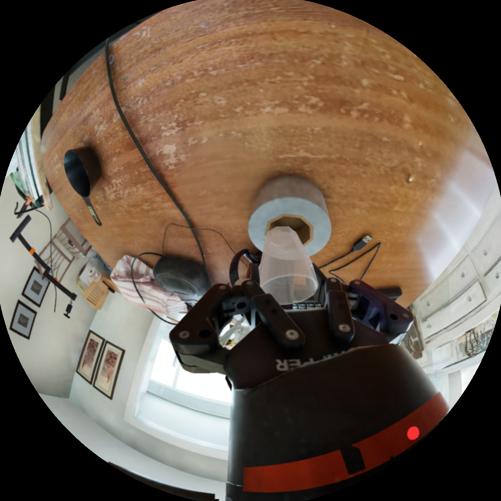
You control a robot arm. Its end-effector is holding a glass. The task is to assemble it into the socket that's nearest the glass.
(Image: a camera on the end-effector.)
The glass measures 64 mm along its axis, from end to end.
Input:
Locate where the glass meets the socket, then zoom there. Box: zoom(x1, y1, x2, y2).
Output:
zoom(220, 180, 340, 300)
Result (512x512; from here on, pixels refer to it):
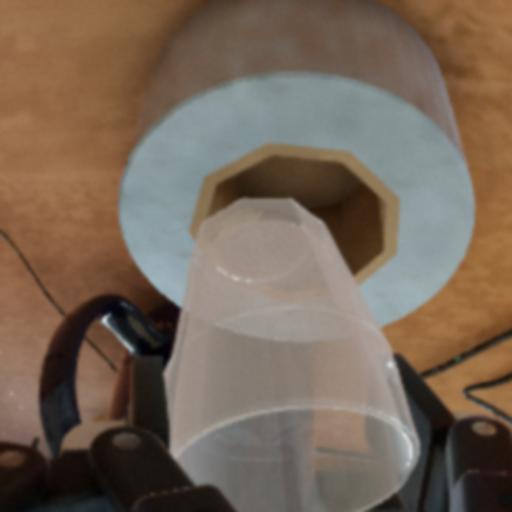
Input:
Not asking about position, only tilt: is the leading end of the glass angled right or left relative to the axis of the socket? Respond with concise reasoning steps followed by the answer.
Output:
Leading end at [259, 246]
50 mm back along its center line: [284, 418]
If it were straight, that would be at [245, 419]
The difference has a component of 39.2 px right
At about 4.93 px/mm, that's 39.2 / 4.93 = 8.0 mm
Its back end leans asin(8.0 / 50) = 9° that way, so its leading end points left
Answer: left
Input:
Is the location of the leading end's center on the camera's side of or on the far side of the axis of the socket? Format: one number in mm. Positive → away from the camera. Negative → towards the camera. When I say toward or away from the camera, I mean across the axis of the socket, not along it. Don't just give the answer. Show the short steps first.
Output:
Leading end at [259, 246], socket at [296, 229]
Gap along the axis ≈ 8.7 mm
Pushed straight in, it lands at [261, 222]
Its miss has a component of 4.7 px towards the camera
Scale that way ≈ 2.91 px/mm
Offset = 4.7 / 2.91 = 1.6 mm
Answer: -1.6
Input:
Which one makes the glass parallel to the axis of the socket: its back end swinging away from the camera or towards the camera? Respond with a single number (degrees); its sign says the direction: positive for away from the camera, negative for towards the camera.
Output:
0
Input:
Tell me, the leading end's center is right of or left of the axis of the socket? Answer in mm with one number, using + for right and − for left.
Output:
-8.9
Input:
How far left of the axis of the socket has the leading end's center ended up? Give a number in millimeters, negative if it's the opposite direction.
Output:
8.9
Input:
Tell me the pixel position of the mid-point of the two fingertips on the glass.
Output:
[264, 389]
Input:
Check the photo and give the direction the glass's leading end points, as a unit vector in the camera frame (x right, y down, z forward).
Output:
[0.01, -0.74, 0.67]
